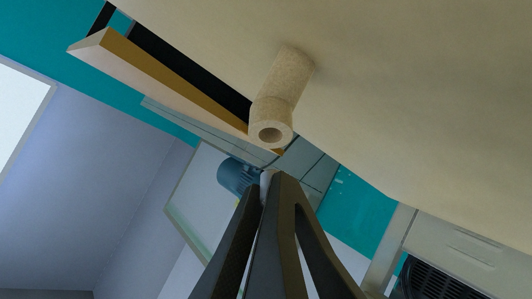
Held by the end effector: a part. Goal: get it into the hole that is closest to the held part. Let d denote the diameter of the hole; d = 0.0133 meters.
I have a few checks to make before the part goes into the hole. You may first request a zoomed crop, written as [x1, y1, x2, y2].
[230, 90, 340, 200]
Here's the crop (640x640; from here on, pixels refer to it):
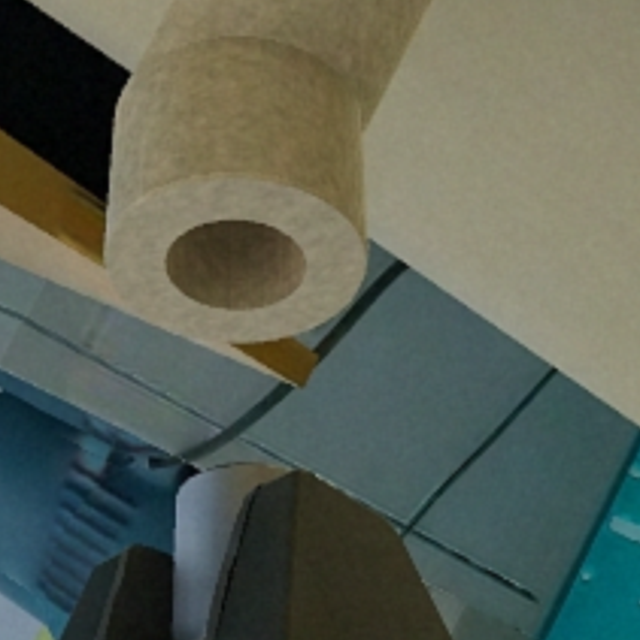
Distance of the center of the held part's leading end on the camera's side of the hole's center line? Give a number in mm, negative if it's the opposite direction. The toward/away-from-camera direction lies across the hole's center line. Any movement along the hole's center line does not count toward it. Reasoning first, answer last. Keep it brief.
Leading end at (250, 494), hole at (235, 266)
Gap along the axis ≈ 26.9 mm
Pushed straight in, it lands at (252, 238)
Its miss has a component of 28.3 px nearer to the camera
Scale that way ≈ 6.99 px/mm
Offset = 28.3 / 6.99 = 4.0 mm
Final answer: 4.0
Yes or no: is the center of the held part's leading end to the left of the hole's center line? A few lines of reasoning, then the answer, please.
Leading end at (250, 494), hole at (235, 266)
Gap along the axis ≈ 26.9 mm
Pushed straight in, it lands at (252, 238)
Its miss has a component of 16.4 px to the right
Scale that way ≈ 10.98 px/mm
Offset = 16.4 / 10.98 = 1.5 mm
Final answer: No
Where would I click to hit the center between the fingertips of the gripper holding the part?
(251, 544)
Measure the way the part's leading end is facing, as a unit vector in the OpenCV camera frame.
[0.01, -0.81, 0.58]
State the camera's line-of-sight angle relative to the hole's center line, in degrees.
51
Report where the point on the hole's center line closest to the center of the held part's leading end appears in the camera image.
(232, 519)
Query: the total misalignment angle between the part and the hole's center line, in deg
1
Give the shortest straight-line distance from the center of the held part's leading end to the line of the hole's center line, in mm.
4.3
